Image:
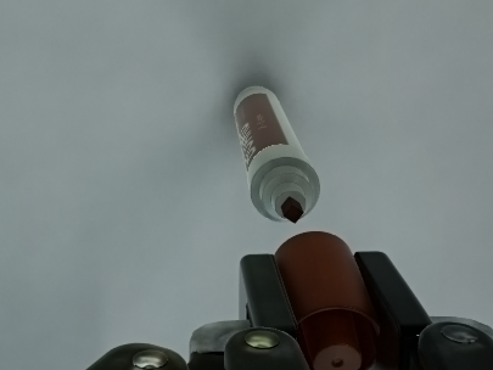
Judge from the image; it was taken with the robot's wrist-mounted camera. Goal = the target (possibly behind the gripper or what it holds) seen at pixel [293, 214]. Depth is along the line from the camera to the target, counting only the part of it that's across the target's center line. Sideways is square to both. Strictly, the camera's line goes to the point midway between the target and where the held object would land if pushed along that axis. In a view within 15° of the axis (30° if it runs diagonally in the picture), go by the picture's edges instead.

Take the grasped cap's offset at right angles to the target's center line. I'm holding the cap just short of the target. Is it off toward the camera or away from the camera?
It's off away from the camera.
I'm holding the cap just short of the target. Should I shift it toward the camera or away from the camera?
I should shift it toward the camera.
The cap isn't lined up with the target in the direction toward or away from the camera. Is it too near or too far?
Too far
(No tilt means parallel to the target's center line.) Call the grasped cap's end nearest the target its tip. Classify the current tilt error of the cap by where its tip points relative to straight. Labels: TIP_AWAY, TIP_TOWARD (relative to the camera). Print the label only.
TIP_TOWARD
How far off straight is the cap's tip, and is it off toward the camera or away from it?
11°, toward the camera
